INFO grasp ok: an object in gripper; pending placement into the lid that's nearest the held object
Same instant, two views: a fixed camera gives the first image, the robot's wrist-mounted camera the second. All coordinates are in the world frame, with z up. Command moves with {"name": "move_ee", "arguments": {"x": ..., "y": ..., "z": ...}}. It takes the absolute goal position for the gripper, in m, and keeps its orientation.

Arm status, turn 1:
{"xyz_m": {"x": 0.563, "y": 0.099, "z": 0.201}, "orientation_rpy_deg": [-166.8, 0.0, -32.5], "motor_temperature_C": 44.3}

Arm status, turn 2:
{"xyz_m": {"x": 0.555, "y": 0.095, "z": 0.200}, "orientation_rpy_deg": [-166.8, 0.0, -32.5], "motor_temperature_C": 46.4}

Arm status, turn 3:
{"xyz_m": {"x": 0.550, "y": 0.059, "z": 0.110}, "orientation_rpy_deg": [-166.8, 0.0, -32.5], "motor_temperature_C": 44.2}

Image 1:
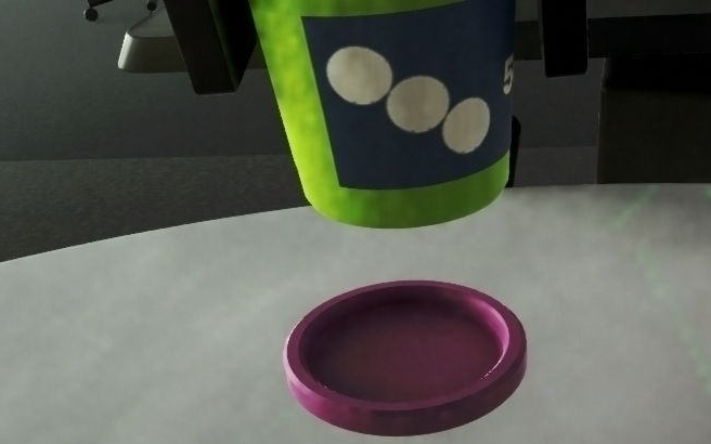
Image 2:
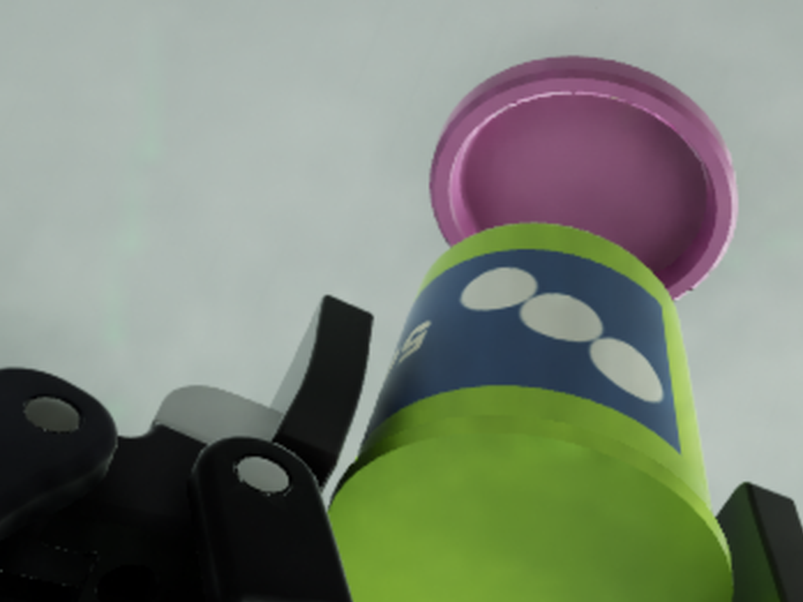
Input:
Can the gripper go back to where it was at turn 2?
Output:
{"name": "move_ee", "arguments": {"x": 0.555, "y": 0.095, "z": 0.200}}
